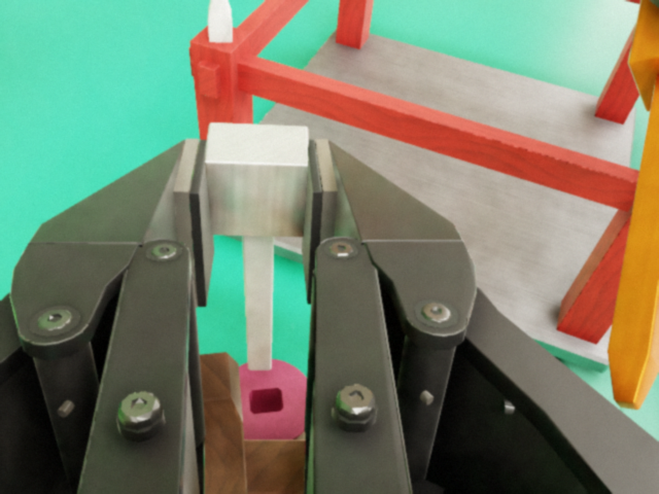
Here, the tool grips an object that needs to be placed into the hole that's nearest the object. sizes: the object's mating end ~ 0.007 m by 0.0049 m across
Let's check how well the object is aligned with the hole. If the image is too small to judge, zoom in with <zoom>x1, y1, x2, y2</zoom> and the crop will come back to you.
<zoom>210, 310, 340, 440</zoom>
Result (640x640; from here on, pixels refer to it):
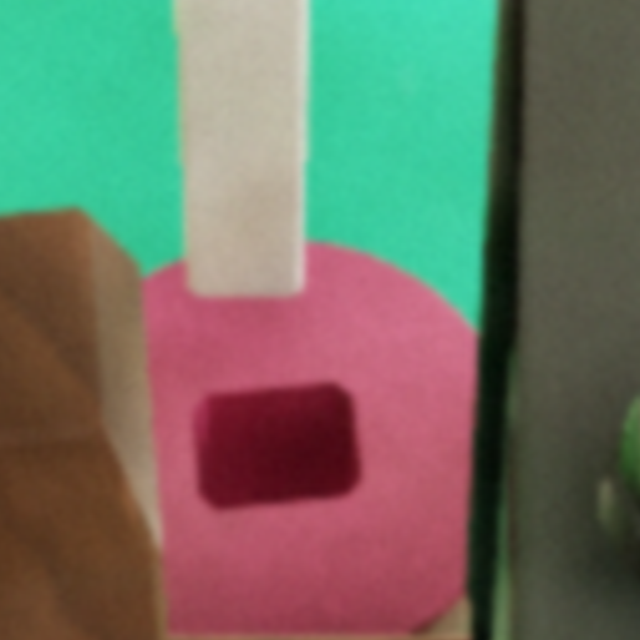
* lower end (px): (245, 279)
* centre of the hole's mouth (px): (276, 445)
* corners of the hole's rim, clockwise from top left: (190, 396), (351, 380), (363, 494), (199, 511)
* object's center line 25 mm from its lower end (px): (243, 48)
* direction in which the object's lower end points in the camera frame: [-0.08, 0.66, 0.75]
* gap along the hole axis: 6 mm
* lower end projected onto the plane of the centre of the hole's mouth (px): (245, 326)
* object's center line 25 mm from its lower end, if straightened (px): (242, 48)
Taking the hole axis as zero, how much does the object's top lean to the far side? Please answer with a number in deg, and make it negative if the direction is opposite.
0
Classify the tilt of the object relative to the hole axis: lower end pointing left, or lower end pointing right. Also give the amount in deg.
0 deg
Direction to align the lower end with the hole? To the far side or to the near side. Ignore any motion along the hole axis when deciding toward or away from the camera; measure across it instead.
near side
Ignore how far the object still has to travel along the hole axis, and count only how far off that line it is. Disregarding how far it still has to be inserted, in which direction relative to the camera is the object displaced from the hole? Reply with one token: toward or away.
away
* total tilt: 0 deg
